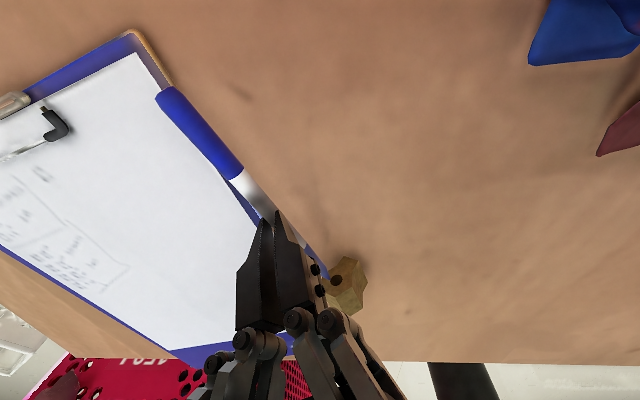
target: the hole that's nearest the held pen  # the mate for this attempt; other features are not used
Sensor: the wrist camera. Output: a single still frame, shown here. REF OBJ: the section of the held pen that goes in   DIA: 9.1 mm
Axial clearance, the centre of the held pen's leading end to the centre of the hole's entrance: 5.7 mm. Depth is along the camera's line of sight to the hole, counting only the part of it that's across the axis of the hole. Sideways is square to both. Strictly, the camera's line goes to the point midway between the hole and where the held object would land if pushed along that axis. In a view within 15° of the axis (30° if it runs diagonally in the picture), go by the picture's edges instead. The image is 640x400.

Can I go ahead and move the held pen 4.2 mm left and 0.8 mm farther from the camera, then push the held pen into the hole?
No. That move goes the wrong way. Tilt the held pen's tail end 7.1 degrees right and 3.6 degrees farther from the camera, pivoting on its leading end. Shift the held pen 4.2 mm right and 0.8 mm farther from the camera. Then slide it straight in.
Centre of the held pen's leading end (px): [329, 279]
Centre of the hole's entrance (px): [336, 280]
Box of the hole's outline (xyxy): [330, 274, 342, 286]
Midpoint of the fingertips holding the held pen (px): [272, 212]
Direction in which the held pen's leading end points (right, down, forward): [0.44, 0.66, 0.61]
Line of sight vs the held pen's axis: 37.4 degrees
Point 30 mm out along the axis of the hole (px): [323, 256]
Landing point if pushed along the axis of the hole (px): [332, 283]
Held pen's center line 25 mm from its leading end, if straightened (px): [318, 259]
